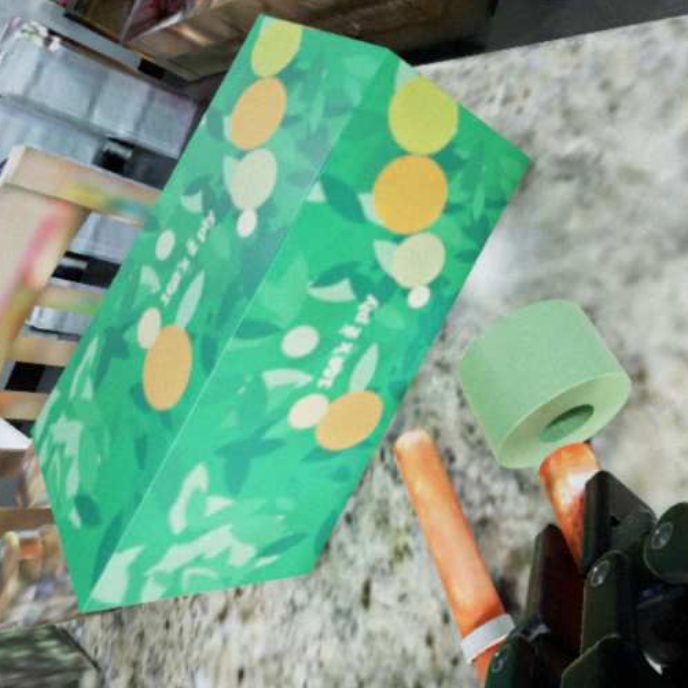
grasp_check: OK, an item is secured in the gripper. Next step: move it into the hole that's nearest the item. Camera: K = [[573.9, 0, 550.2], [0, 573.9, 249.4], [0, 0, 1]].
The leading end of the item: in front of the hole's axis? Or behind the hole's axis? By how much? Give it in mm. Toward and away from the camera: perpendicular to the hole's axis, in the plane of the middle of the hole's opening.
3.4 mm in front
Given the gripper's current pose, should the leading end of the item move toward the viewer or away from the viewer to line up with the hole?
away
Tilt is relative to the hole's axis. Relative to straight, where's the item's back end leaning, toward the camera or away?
It's leaning toward the camera.
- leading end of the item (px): [566, 463]
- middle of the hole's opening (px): [567, 423]
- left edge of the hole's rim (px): [539, 440]
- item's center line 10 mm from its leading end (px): [579, 491]
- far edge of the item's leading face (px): [573, 476]
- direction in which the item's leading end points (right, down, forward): [-0.37, -0.55, 0.75]
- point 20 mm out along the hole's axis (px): [598, 478]
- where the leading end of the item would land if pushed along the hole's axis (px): [548, 431]
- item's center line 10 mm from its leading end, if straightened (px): [582, 492]
